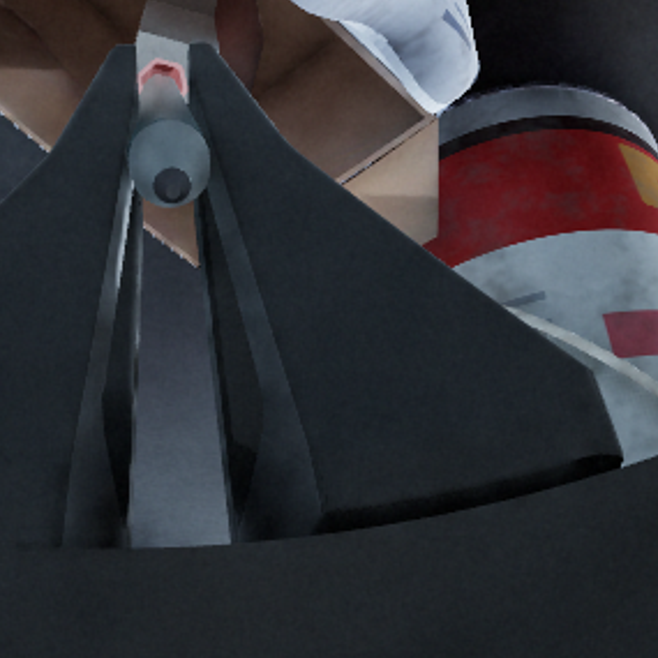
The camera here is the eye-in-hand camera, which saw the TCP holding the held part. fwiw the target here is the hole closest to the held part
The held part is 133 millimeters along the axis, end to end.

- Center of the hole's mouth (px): (162, 83)
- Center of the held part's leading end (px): (160, 91)
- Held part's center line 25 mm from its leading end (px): (161, 98)
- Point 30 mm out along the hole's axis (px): (158, 119)
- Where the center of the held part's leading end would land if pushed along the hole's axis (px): (162, 75)

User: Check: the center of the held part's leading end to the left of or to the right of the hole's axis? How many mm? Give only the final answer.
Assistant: 0.3 mm left

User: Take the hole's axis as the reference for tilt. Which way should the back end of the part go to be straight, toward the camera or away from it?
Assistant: Away from the camera, by 13°.

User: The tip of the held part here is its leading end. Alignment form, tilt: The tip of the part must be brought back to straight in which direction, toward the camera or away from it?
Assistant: The tip must be brought back 13° toward the camera.

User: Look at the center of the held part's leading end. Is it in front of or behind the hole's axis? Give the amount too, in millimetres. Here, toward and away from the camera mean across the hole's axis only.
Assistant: 2.4 mm in front

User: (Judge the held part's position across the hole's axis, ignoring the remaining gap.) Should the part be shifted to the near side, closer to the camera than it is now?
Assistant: No

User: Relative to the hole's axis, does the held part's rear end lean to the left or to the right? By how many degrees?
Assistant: 1 degree right

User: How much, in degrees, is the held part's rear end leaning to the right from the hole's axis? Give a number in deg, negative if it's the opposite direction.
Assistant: 1
